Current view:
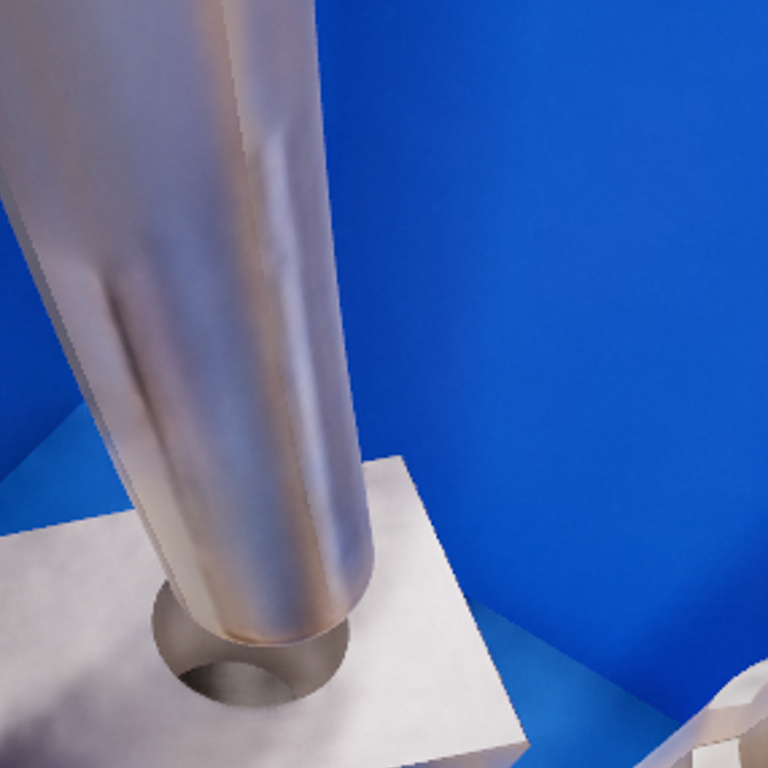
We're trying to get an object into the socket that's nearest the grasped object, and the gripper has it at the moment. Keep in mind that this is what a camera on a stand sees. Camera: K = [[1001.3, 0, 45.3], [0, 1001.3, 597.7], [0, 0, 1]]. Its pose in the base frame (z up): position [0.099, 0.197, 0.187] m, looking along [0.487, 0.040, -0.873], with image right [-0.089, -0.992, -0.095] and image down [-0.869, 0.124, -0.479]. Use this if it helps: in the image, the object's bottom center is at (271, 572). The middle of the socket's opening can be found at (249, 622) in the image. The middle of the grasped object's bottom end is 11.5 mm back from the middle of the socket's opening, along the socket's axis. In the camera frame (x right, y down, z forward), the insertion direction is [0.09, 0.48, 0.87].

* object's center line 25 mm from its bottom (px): (228, 395)
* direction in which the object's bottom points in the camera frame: [0.31, 0.51, 0.80]
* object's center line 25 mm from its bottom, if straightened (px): (307, 400)
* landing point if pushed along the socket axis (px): (260, 627)

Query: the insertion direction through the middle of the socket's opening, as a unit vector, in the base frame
[0.00, 0.00, -1.00]

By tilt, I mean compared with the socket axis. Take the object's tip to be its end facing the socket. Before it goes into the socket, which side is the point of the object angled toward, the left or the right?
It's angled toward the right.

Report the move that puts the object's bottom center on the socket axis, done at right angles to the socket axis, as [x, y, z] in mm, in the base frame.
[0.7, 1.0, 0.0]

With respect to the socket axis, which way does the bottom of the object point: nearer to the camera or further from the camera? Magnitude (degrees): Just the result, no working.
0°

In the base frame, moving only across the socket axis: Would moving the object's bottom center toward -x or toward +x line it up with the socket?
+x

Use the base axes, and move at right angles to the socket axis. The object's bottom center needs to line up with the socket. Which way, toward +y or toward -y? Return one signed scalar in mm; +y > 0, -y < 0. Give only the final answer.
+1

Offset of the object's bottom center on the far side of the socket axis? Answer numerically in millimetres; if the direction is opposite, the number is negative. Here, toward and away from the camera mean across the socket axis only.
0

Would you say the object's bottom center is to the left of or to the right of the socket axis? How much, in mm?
1 mm right

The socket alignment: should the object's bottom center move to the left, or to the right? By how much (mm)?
1 mm left
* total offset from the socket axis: 1 mm
